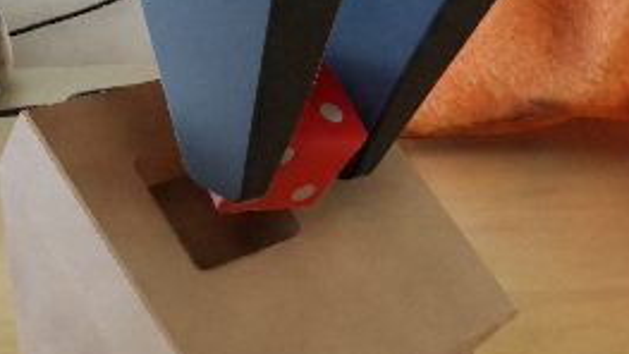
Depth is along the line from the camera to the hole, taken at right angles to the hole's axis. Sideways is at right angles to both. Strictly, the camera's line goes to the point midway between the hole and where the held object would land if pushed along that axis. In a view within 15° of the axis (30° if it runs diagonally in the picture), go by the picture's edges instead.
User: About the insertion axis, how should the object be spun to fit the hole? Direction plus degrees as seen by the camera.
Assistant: CCW 13°
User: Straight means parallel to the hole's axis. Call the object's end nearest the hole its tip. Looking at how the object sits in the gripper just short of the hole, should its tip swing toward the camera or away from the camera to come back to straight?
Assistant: Its tip should swing 4° away from the camera.
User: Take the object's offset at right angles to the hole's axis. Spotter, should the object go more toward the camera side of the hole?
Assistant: Yes
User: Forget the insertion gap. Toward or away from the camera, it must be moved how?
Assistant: Toward the camera
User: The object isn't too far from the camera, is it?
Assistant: Yes, it is.
